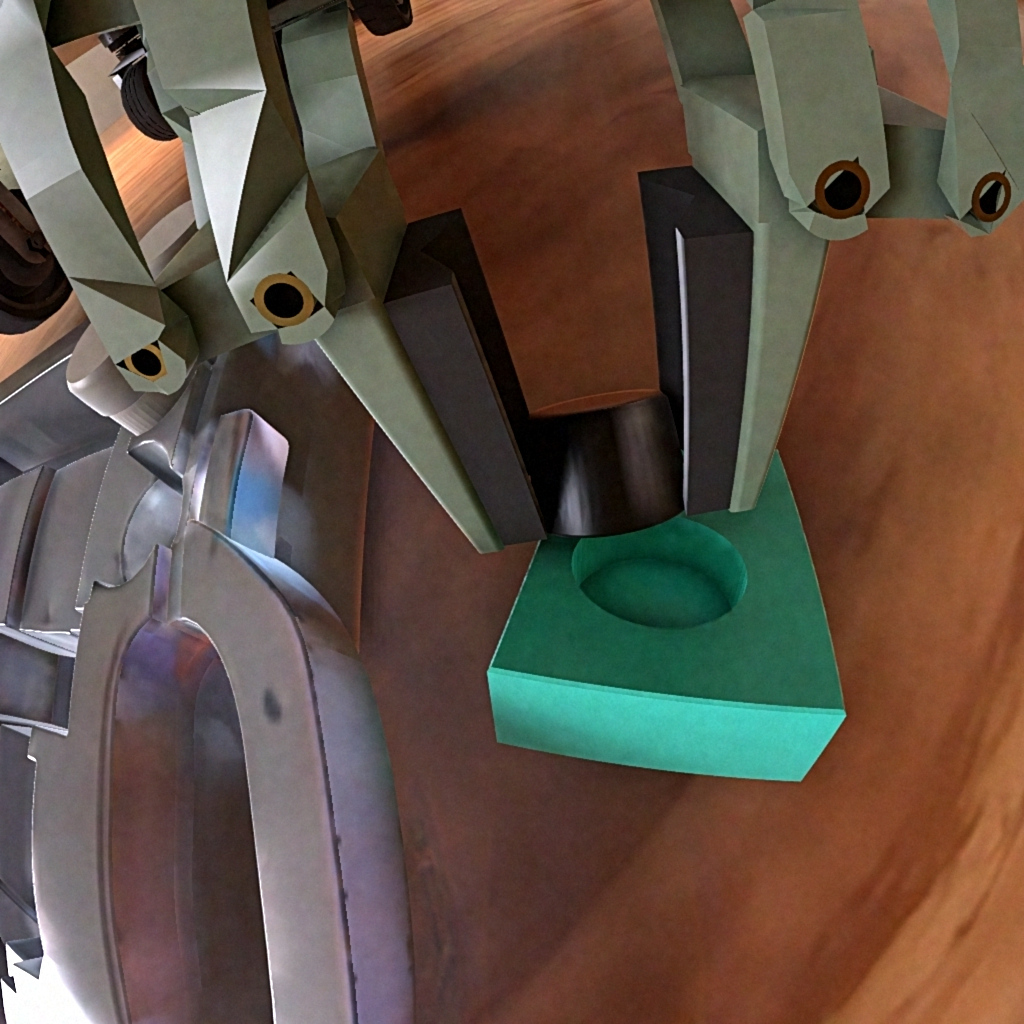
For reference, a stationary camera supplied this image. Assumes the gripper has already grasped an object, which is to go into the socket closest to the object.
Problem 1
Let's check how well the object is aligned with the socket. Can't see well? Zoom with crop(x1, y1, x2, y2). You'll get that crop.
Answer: crop(390, 300, 800, 710)
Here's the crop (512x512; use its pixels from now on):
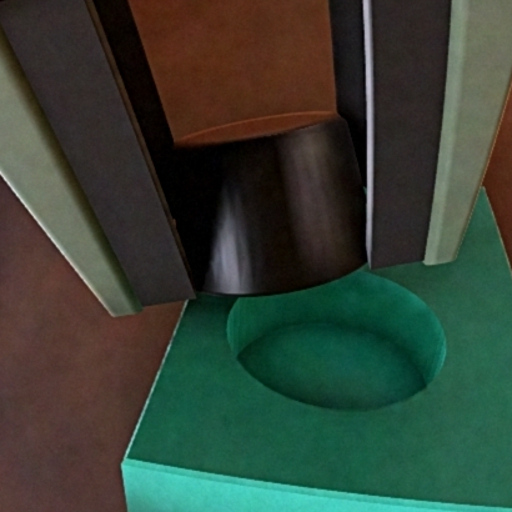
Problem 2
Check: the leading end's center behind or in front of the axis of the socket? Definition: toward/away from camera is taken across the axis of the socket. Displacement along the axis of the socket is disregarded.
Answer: behind
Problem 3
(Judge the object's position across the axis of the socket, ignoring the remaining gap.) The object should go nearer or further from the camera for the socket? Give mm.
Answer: Nearer, 5.9 mm.
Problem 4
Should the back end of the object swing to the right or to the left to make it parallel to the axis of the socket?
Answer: right
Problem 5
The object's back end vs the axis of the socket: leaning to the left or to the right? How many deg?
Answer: left, 13 degrees
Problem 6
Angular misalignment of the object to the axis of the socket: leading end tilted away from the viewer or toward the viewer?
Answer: toward
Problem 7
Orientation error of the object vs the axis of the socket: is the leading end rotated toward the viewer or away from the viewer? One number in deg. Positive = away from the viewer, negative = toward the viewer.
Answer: -14
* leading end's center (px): [278, 259]
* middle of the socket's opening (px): [337, 329]
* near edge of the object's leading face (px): [263, 297]
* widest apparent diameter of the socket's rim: 221 px
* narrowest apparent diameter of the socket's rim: 140 px
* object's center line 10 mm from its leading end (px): [267, 193]
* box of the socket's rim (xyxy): [227, 267, 445, 409]
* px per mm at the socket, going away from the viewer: 4.4
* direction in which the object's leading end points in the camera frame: [0.21, 0.93, 0.29]
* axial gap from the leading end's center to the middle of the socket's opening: 7.1 mm
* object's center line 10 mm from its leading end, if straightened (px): [282, 198]
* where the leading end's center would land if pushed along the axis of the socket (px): [276, 298]
